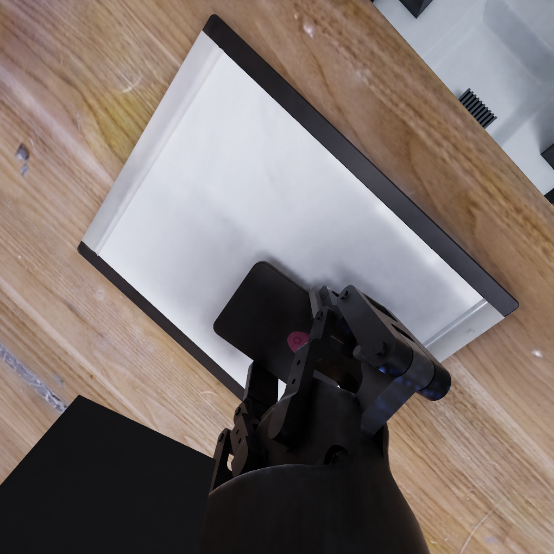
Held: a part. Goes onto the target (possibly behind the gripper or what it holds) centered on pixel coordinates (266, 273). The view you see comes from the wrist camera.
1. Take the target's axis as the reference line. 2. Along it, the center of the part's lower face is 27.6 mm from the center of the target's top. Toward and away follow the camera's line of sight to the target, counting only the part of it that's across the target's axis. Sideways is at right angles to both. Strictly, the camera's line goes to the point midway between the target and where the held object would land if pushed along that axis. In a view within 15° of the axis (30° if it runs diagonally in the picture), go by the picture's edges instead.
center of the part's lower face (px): (291, 333)
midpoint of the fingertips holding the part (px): (291, 334)
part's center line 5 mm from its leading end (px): (290, 336)
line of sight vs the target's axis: 21 degrees
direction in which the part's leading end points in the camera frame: [0.18, -0.28, 0.94]
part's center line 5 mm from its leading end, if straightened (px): (289, 336)
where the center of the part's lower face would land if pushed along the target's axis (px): (296, 317)
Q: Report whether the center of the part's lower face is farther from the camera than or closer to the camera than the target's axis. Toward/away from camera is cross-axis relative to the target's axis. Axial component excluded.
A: farther
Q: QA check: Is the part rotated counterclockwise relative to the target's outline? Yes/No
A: Yes
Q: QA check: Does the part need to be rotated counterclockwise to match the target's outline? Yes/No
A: No
